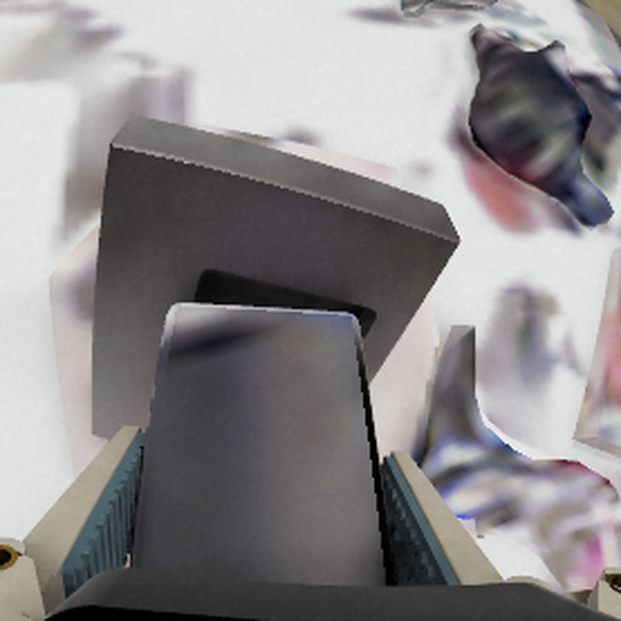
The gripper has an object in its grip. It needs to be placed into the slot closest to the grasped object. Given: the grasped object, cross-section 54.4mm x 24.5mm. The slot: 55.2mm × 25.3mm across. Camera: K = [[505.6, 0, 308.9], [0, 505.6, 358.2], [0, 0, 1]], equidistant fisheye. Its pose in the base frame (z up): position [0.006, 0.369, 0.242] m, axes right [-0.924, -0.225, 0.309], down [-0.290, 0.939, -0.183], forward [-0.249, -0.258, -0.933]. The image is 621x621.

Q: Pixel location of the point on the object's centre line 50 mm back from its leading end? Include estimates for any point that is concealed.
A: (260, 487)

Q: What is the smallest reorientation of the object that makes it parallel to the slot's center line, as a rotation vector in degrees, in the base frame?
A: [3, 1, -2]

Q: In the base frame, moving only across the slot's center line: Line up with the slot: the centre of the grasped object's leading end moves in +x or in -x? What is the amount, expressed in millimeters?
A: -x, 6 mm

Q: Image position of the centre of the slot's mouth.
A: (281, 319)

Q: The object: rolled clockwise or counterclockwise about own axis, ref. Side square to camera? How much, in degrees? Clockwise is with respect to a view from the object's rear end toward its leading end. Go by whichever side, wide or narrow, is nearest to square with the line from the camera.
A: clockwise, 3.1°

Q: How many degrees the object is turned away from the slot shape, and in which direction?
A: 11.6° counterclockwise

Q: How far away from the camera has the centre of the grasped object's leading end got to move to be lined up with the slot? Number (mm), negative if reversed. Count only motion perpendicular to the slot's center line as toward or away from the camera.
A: 0

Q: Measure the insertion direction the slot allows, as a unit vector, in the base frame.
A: [0.06, -0.85, -0.52]

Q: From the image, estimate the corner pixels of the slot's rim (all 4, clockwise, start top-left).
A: (202, 266), (380, 311), (349, 364), (186, 329)

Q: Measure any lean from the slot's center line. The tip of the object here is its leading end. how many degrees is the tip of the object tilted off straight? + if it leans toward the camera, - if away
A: +3.4°

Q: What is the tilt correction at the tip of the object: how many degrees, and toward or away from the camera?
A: 3.4° away from the camera

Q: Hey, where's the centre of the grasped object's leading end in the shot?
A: (261, 332)

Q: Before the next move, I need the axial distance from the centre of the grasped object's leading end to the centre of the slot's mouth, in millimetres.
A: 7 mm

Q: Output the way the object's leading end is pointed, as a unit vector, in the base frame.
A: [0.11, -0.87, -0.48]

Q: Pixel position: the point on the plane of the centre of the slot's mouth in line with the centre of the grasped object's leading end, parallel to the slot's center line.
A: (262, 317)

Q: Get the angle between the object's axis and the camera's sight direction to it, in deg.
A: 46.9°

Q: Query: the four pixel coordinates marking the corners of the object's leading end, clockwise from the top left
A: (171, 299), (356, 310), (341, 362), (176, 353)

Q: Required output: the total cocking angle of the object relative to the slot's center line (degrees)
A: 3.7°
